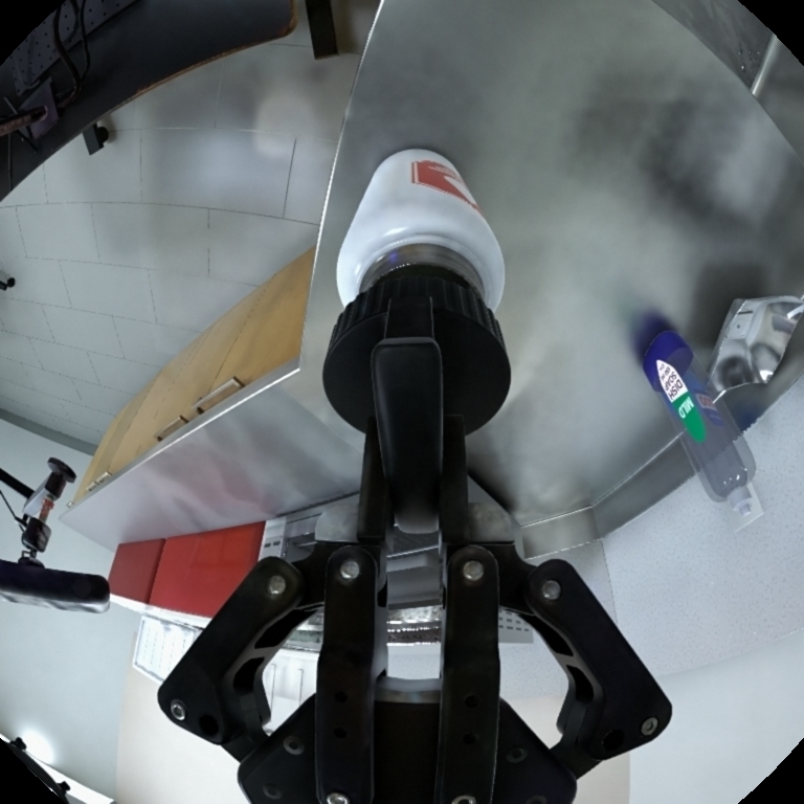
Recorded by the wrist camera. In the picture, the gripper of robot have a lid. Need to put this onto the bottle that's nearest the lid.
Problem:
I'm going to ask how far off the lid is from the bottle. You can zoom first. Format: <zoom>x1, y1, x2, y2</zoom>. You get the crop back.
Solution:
<zoom>210, 170, 580, 540</zoom>
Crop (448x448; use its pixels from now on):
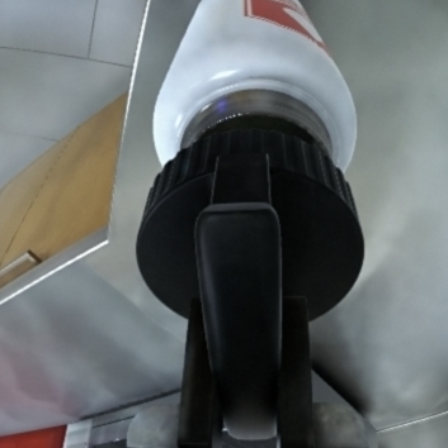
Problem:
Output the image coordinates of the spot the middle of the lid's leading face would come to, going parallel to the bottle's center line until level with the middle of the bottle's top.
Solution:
[249, 181]
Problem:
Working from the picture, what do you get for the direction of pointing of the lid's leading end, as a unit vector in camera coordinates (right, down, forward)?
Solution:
[0.03, -0.72, 0.69]
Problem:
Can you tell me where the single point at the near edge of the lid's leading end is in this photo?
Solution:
[247, 127]
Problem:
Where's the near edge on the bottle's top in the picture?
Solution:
[255, 110]
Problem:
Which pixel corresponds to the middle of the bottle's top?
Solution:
[257, 180]
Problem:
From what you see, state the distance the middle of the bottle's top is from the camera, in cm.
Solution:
16.3 cm
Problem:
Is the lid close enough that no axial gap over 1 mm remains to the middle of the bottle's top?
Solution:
No
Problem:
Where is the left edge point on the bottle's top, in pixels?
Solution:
[179, 183]
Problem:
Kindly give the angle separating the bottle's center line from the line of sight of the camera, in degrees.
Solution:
34
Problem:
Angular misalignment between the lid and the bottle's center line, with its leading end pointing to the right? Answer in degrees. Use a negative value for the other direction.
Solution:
0
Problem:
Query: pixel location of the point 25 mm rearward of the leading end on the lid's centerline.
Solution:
[250, 275]
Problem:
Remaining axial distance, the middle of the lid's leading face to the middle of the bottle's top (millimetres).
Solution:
23.6 mm
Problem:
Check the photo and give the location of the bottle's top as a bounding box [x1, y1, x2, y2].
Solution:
[181, 112, 334, 237]
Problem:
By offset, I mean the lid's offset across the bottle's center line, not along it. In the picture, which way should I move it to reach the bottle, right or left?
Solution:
right
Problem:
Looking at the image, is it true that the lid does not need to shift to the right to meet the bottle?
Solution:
No
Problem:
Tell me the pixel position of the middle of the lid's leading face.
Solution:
[250, 221]
